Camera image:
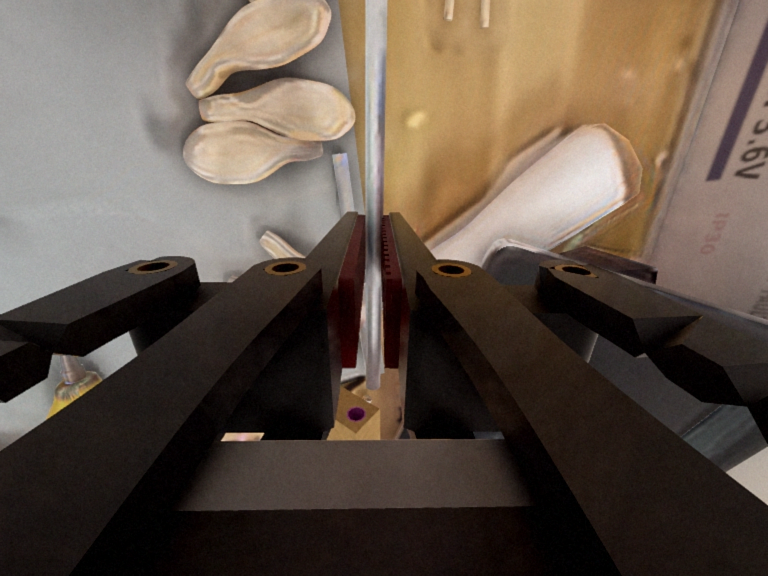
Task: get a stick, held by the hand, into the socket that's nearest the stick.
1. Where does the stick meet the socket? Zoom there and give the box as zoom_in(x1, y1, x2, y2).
zoom_in(320, 330, 440, 450)
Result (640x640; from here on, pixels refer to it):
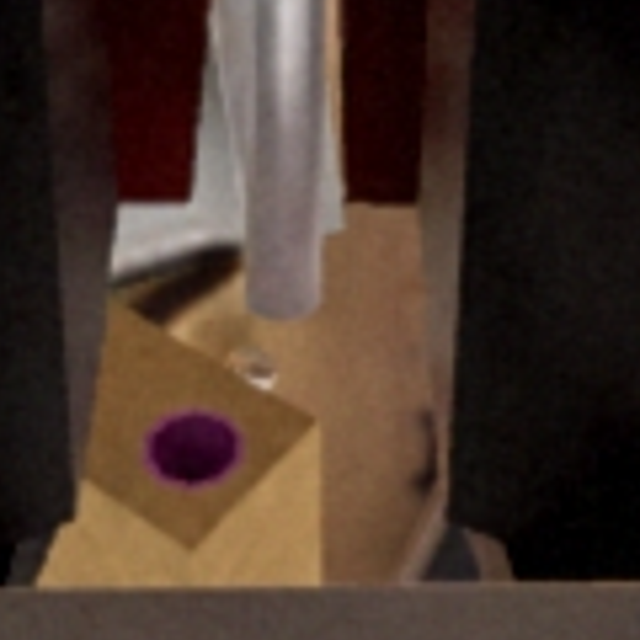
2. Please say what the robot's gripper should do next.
Swing the stick's tail end 5 degrees nearer to the camera, pivoting on its leading end. Shift the stick 8.3 mm to the left. Then guide it straight in.
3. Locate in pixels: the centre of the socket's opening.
(193, 448)
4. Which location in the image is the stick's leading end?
(282, 297)
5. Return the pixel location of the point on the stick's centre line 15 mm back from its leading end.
(283, 149)
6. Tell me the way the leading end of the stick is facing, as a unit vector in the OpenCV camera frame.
[-0.02, 0.94, 0.33]
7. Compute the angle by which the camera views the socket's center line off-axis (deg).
43
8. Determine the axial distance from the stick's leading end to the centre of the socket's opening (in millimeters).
17.6
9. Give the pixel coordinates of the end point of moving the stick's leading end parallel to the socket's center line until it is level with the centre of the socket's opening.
(283, 445)
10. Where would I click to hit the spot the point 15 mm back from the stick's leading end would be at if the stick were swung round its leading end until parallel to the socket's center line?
(281, 158)
